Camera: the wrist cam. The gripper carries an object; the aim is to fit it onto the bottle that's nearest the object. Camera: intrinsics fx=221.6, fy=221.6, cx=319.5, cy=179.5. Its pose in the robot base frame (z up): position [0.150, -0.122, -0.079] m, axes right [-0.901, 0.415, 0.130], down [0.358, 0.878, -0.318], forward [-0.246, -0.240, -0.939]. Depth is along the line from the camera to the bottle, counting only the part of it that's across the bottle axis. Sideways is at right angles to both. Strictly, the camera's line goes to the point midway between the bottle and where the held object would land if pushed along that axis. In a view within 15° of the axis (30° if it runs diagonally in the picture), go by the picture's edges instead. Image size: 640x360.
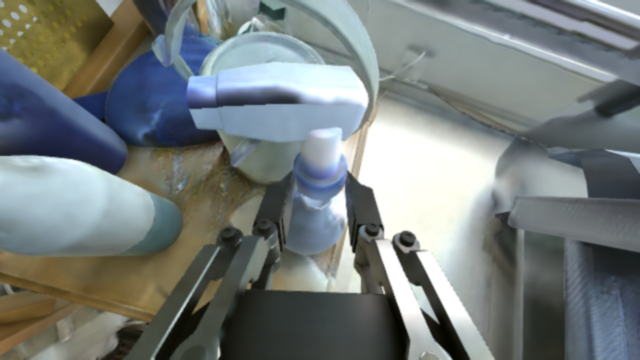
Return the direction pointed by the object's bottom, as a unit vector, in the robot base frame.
[-0.02, 0.24, -0.97]
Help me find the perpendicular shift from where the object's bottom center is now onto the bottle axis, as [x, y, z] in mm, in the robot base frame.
[-2.3, 1.4, 0.0]
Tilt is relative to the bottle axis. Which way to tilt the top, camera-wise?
Toward the camera.
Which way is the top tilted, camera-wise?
Away from the camera.
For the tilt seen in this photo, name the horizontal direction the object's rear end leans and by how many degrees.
Left, 10.8°
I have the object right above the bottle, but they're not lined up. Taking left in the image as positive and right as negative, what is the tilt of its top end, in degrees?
10.8°
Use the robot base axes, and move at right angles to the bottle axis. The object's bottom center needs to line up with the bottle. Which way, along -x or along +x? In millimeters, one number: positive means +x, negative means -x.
-2
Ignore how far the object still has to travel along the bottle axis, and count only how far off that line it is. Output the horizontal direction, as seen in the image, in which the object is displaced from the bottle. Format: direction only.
left
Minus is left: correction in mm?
3 mm
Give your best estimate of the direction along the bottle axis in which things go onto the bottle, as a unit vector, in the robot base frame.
[0.00, 0.00, -1.00]
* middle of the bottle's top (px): [317, 193]
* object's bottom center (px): [320, 178]
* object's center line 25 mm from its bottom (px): [320, 154]
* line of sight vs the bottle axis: 16.7 degrees
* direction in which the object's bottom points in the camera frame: [-0.01, 0.52, 0.86]
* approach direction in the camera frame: [-0.13, 0.32, 0.94]
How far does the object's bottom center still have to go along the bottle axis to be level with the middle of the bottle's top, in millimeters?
Can't tell exactly at this size: about 28 to 47 mm. A closer look would settle it.
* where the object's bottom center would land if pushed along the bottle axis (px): [314, 192]
